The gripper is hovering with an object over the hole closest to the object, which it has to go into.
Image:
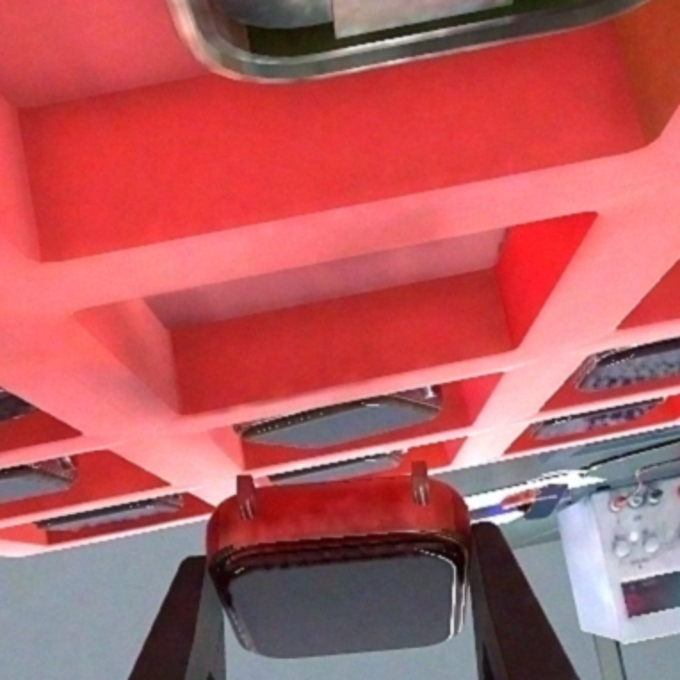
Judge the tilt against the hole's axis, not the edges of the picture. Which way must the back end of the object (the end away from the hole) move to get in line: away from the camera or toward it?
Away from the camera
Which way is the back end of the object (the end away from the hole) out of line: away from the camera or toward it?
Toward it
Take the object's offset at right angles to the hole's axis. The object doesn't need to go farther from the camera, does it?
No, it doesn't.
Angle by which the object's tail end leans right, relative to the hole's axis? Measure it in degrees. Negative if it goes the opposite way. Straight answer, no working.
-6
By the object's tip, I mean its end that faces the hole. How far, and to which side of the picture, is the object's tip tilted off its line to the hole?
6° to the right
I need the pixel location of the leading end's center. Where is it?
(341, 532)
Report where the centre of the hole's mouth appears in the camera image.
(344, 338)
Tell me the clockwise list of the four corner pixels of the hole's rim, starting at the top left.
(62, 314), (606, 209), (518, 352), (179, 419)
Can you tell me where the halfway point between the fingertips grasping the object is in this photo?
(341, 560)
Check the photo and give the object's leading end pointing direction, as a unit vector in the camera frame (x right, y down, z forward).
[-0.08, -0.88, 0.46]
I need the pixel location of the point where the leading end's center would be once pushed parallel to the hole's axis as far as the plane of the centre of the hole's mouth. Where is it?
(311, 378)
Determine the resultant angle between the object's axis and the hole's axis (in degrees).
24°
